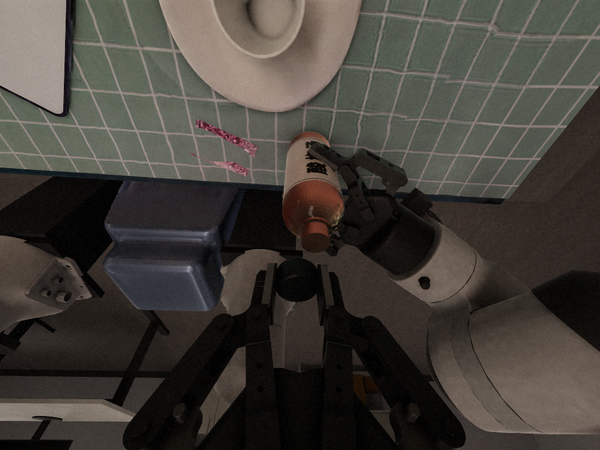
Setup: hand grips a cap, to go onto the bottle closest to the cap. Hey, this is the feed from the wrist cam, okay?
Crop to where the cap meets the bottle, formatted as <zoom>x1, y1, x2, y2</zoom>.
<zoom>240, 210, 340, 310</zoom>
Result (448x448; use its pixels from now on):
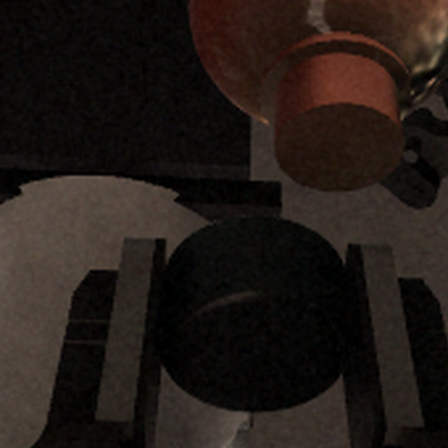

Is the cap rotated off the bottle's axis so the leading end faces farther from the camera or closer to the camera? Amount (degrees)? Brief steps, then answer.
If it were straight, the cap would be seen about 54° from end-on
It's seen about 47° from end-on
Its tail end leans 54 - 47 = 7° closer to the camera, so its leading end points farther from the camera
Answer: 7° farther

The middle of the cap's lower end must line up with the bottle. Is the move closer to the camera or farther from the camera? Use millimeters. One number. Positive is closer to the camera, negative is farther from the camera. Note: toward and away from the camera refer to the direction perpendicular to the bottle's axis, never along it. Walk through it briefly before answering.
Leading end at (255, 280), bottle at (339, 149)
Gap along the axis ≈ 31.3 mm
Pushed straight on, it lands at (256, 146)
Its miss has a component of 5.2 px closer to the camera
Scale that way ≈ 3.57 px/mm
Offset = 5.2 / 3.57 = 1.5 mm
Answer: -1.5

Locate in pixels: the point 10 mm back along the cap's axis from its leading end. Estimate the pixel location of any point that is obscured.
(255, 326)

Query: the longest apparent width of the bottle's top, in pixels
130

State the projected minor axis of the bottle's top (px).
89

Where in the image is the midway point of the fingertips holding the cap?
(255, 307)

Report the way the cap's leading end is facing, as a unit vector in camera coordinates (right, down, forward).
[-0.01, -0.58, 0.82]

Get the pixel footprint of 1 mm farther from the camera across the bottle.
3.6

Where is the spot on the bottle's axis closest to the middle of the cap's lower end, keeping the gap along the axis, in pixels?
(349, 282)
